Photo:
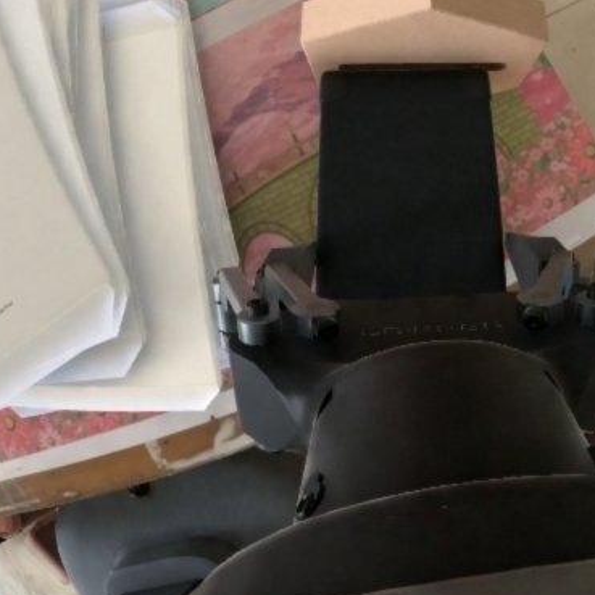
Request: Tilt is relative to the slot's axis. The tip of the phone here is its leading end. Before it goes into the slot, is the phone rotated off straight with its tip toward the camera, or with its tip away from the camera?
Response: It's rotated with its tip away from the camera.

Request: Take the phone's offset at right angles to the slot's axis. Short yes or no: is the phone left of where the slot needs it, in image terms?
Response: Yes
